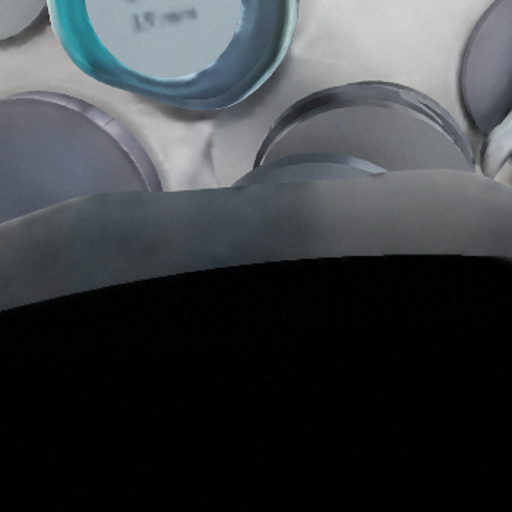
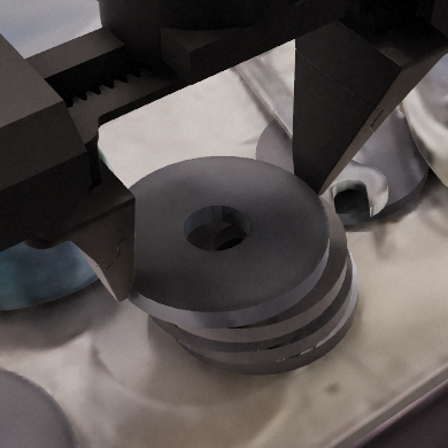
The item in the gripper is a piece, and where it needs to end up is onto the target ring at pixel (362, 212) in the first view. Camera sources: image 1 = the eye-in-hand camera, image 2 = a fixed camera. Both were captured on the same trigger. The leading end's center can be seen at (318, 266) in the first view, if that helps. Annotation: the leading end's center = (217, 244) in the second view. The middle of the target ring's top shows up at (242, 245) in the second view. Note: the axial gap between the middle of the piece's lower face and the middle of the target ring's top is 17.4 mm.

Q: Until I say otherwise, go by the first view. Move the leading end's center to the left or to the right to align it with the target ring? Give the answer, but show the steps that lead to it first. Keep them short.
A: Leading end at (318, 266), target ring at (362, 212)
Gap along the axis ≈ 17.4 mm
Pushed straight on, it lands at (319, 234)
Its miss has a component of 43.3 px to the left
Scale that way ≈ 3.01 px/mm
Offset = 43.3 / 3.01 = 14.4 mm
Answer: right
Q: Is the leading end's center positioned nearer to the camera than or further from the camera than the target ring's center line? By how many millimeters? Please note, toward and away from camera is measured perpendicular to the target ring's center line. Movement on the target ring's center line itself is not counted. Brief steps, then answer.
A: The first view: leading end at (318, 266), target ring at (362, 212)
The second view: leading end at (217, 244), target ring at (242, 245)
Let g be the gap along the axis, d the offset away from the first view's camera, and s the offset to the right in the first view
s ≈ -14.4 mm
In the first view it looks 14.7 mm out along the axis: 0.51 g + 0.86 d + 0.07 s = 14.7
In the second view it looks 1.0 mm out along the axis: 0.67 g - 0.64 d + 0.38 s = 1.0
Solving: g = 17.3 mm, d = 8.0 mm
Answer: further, 8.0 mm
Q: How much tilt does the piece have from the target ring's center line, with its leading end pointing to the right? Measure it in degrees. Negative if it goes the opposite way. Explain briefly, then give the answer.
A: Leading end at (318, 266)
10 mm back along its center line: (320, 287)
If it were straight, that would be at (318, 288)
The difference has a component of 1.8 px to the right
At about 3.53 px/mm, that's 1.8 / 3.53 = 0.5 mm
Its rear end leans asin(0.5 / 10) = 3° that way, so its leading end points to the left
Answer: -3
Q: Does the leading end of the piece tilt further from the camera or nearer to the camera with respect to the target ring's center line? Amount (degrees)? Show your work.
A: If it were straight, the piece would be seen about 37° from end-on
It's seen about 35° from end-on
Its rear end leans 37 - 35 = 2° nearer to the camera, so its leading end points further from the camera
Answer: further, 2°
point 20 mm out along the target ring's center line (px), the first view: (367, 248)
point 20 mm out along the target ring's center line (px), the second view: (238, 206)
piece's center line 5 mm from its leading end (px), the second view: (216, 233)
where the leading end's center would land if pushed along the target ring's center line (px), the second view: (220, 277)
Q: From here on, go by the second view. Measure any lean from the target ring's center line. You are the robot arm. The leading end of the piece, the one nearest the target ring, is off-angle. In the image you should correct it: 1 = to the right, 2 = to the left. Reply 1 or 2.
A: 1
